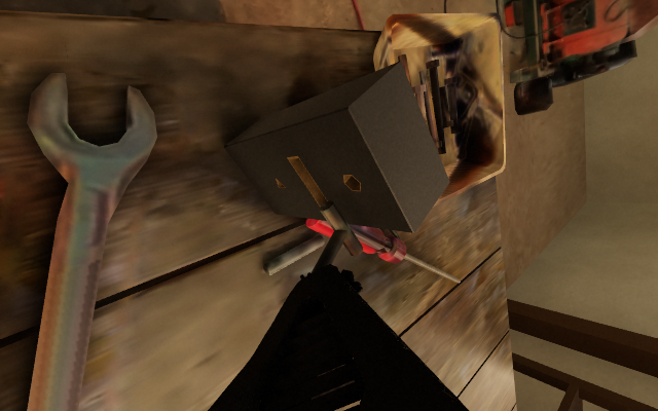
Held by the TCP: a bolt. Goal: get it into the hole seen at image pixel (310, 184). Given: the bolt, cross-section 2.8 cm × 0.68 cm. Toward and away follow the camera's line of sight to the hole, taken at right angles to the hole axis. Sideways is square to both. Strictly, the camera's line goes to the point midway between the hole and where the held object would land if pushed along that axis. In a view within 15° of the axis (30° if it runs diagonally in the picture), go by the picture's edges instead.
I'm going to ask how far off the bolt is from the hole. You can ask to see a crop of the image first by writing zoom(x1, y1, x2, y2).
zoom(190, 100, 460, 370)
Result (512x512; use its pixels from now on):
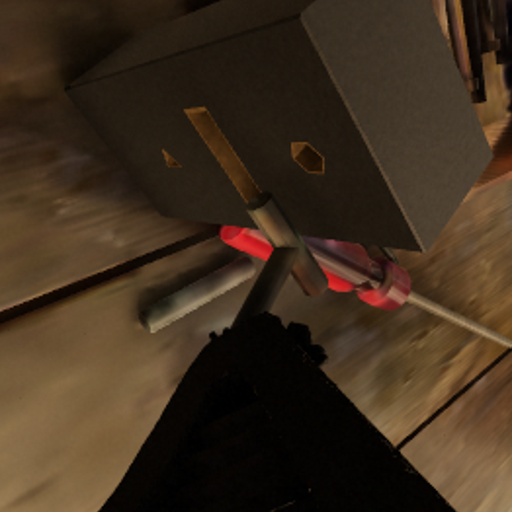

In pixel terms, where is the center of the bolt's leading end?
(294,235)

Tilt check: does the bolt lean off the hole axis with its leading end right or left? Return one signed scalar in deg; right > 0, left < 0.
-8.5

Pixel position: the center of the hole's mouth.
(228,159)

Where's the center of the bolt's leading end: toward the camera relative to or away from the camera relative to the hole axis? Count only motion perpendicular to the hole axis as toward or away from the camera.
toward

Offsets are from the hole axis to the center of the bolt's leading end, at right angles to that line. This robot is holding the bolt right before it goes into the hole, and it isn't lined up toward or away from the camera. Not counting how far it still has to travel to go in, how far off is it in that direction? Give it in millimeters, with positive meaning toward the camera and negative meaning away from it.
+13 mm

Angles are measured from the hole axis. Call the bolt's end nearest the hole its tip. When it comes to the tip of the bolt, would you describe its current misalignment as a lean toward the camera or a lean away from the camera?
Away

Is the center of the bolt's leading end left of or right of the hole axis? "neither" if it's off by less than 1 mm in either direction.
right

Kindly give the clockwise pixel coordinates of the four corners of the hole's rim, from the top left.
(187,113), (206,111), (267,204), (247,202)

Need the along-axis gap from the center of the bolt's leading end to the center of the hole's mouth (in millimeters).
9

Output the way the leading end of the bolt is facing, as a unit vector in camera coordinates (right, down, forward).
[0.40, -0.65, 0.65]

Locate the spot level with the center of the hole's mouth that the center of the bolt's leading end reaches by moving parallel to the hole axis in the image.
(317,209)

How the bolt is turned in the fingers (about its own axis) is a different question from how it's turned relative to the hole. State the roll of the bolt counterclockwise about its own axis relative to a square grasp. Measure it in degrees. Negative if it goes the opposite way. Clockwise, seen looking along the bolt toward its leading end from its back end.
-0.4

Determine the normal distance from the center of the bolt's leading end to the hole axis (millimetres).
28
